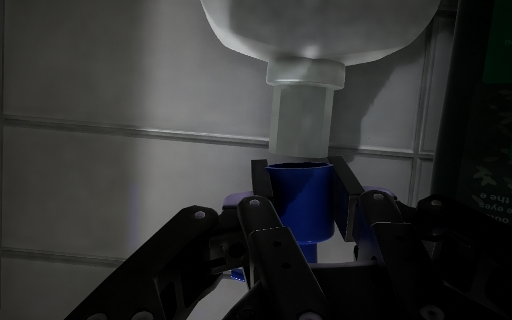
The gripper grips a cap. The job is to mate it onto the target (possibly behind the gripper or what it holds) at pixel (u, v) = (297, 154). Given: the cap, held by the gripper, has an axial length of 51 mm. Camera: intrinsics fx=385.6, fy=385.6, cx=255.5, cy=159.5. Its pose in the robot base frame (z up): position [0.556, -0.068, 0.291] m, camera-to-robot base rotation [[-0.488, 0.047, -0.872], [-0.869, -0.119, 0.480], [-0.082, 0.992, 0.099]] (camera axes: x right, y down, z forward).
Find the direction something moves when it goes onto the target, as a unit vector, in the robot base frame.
[0.00, 0.00, -1.00]
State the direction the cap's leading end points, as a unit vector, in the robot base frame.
[0.04, 0.12, -0.99]
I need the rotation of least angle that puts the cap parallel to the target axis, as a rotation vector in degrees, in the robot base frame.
[-7, 2, 0]
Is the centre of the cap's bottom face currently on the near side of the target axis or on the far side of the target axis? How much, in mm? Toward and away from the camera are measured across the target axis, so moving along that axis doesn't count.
Can't tell exactly from this view: probably between 13.0 mm to the near side and 10.0 mm to the far side. I'd look again from closer, or from another side.
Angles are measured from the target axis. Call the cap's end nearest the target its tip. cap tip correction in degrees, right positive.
7
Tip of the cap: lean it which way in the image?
Right
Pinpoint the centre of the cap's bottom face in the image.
(298,165)
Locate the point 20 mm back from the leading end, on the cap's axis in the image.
(299,210)
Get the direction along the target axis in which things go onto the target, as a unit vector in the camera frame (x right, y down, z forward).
[0.08, -0.99, -0.10]
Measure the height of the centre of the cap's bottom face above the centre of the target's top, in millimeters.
4.7
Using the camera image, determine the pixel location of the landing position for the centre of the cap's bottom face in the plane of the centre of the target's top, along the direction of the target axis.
(299,154)
